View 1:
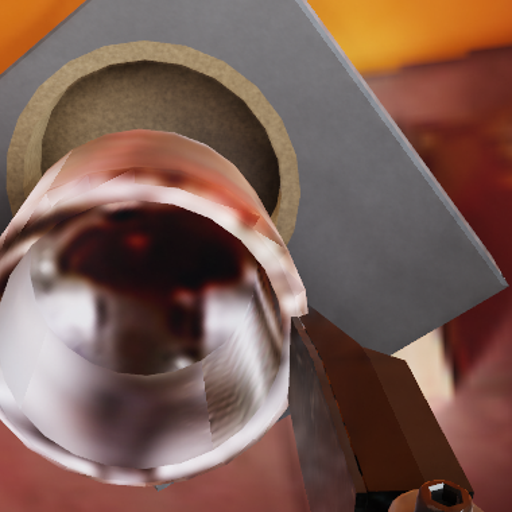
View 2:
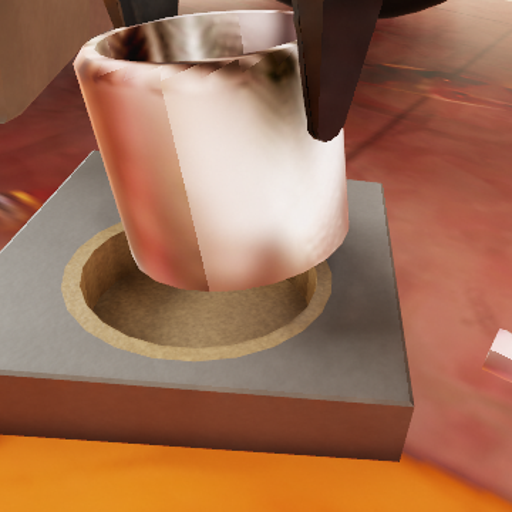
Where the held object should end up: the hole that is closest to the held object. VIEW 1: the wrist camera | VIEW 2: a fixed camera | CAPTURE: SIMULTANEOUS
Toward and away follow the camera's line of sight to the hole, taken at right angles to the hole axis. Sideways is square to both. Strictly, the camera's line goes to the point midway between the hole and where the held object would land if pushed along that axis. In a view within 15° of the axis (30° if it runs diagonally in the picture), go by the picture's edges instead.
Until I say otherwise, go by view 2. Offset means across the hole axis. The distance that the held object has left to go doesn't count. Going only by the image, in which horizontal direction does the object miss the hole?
Rightward
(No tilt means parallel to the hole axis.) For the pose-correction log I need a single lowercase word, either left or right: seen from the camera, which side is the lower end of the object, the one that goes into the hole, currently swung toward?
right
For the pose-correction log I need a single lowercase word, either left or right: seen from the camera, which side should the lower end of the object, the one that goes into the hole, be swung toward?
left
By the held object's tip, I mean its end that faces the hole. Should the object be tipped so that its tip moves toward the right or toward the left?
Its tip should move toward the left.
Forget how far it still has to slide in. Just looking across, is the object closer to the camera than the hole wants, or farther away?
farther away
